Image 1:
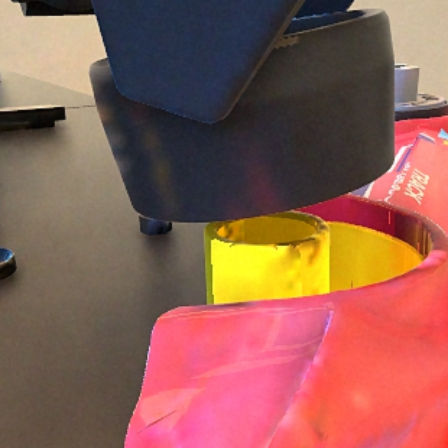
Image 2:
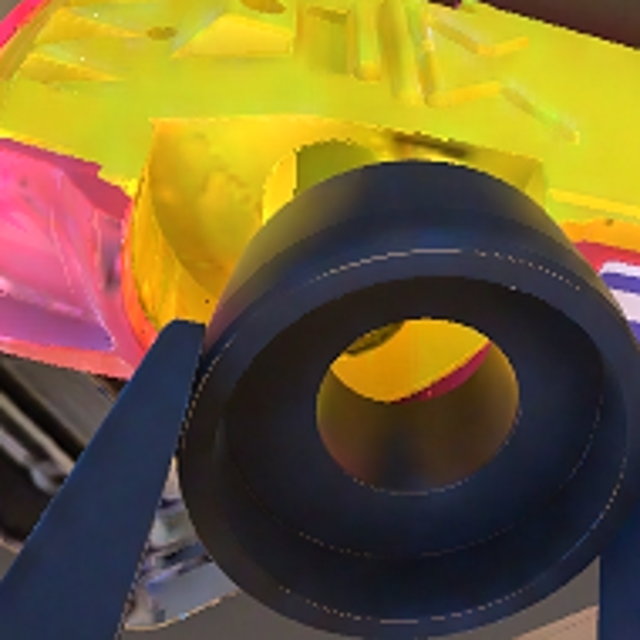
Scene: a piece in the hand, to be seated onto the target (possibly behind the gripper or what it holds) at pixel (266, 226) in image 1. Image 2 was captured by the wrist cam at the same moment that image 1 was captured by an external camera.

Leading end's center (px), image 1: (262, 177)
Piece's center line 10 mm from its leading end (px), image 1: (251, 118)
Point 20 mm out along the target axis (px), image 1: (264, 98)
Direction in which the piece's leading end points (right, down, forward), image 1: [0.17, 0.92, 0.36]
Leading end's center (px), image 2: (407, 326)
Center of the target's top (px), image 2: (336, 301)
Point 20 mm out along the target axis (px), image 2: (338, 427)
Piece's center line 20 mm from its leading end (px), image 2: (423, 439)
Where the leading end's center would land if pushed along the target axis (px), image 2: (403, 294)
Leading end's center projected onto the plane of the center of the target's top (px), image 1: (262, 210)
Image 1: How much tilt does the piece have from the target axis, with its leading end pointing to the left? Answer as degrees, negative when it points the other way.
-9
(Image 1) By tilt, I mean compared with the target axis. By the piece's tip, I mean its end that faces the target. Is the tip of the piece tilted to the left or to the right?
The tip is tilted to the right.
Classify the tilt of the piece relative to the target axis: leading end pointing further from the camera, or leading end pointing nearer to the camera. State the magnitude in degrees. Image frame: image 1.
Further, 1°
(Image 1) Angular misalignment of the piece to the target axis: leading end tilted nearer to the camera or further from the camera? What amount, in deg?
Further, 1°
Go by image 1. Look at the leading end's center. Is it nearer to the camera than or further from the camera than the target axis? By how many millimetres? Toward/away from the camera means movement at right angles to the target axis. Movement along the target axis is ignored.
Further, 9 mm
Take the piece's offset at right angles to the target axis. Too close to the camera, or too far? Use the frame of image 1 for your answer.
Too far.
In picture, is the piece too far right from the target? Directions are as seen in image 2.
Yes
